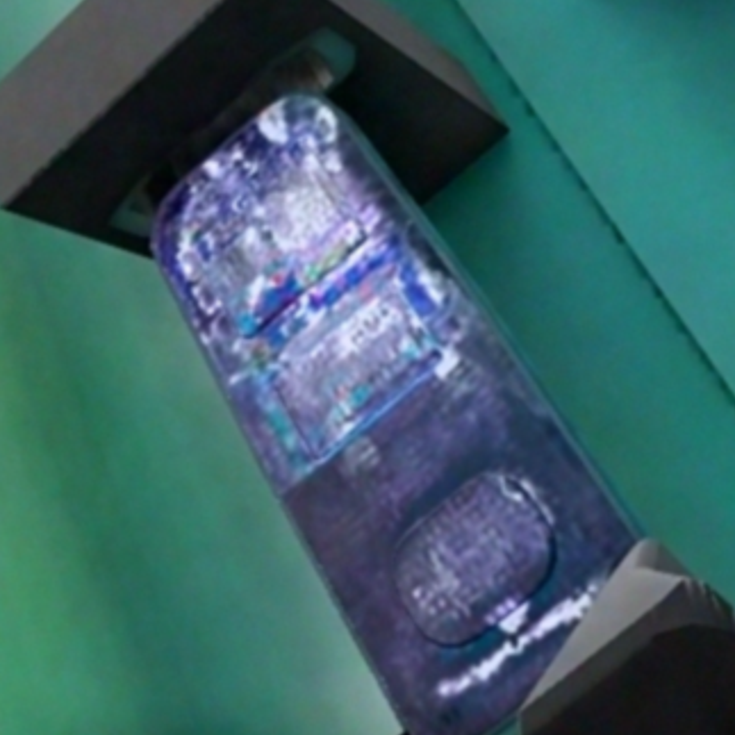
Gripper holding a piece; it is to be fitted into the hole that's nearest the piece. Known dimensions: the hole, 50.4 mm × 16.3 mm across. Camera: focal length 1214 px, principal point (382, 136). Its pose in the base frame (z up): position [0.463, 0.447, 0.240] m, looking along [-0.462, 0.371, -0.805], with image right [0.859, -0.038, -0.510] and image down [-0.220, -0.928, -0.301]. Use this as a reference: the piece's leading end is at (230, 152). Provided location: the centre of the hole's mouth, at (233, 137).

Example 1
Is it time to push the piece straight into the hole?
Not yet. Swing the piece's back end 3.0° left, pivoting on its leading end. Roll it 5.3° counterclockwise, as seen from its back end. Shift the piece 1.8 mm right. Then guide it straight in.
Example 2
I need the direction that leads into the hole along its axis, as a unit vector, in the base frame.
[-0.48, 0.88, 0.00]
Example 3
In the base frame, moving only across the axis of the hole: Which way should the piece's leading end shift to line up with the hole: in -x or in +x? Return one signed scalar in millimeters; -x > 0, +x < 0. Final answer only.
-1.6
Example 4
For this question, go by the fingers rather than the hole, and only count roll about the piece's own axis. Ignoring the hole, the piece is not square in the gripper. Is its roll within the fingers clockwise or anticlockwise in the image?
Clockwise
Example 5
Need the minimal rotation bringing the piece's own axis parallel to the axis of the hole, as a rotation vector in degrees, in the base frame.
[0, 0, -3]
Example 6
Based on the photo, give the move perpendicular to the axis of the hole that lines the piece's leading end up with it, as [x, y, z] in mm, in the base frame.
[1.6, 0.9, -0.3]
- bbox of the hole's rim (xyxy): [130, 48, 334, 221]
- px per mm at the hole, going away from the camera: 3.0
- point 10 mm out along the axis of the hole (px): (252, 174)
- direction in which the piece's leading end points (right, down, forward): [-0.49, -0.67, 0.56]
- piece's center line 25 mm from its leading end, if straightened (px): (281, 247)
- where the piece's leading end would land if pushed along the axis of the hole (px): (225, 143)
